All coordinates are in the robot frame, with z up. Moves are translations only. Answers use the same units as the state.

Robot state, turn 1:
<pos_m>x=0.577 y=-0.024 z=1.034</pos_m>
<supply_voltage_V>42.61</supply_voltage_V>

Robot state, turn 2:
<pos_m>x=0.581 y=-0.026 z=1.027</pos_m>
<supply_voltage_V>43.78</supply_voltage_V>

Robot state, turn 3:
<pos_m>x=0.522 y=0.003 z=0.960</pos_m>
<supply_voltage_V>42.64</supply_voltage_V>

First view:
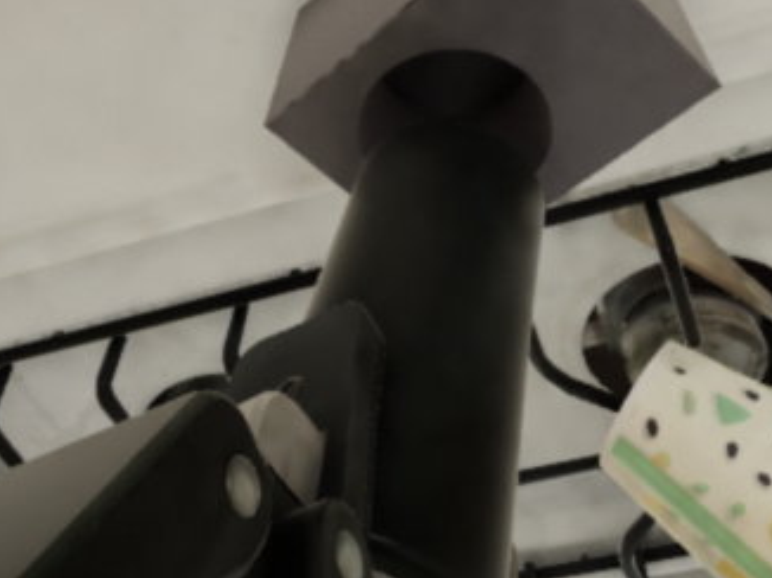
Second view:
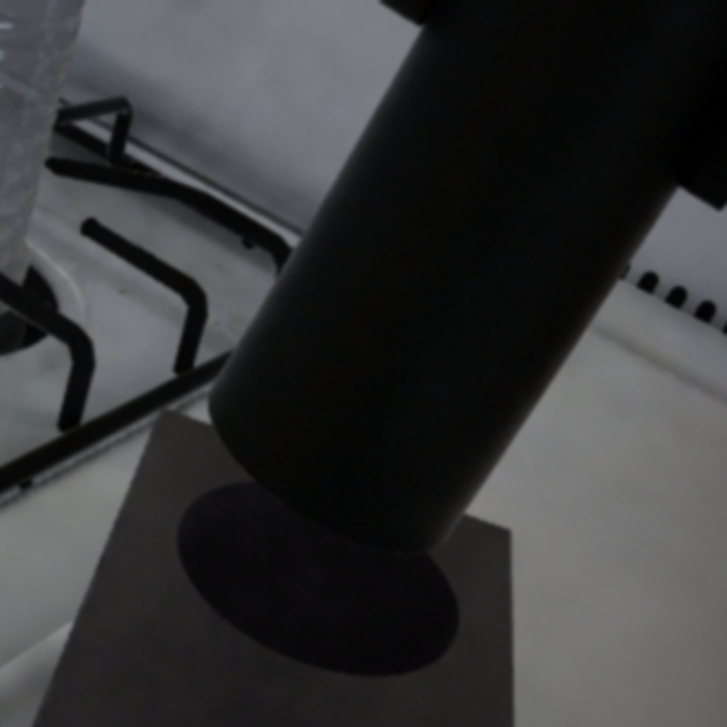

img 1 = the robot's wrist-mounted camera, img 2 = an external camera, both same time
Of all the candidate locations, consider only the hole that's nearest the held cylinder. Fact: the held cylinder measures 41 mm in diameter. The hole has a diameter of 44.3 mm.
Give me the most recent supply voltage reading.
42.64 V

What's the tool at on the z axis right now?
0.960 m

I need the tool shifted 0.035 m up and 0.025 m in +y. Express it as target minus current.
x=0.000 y=0.025 z=0.035
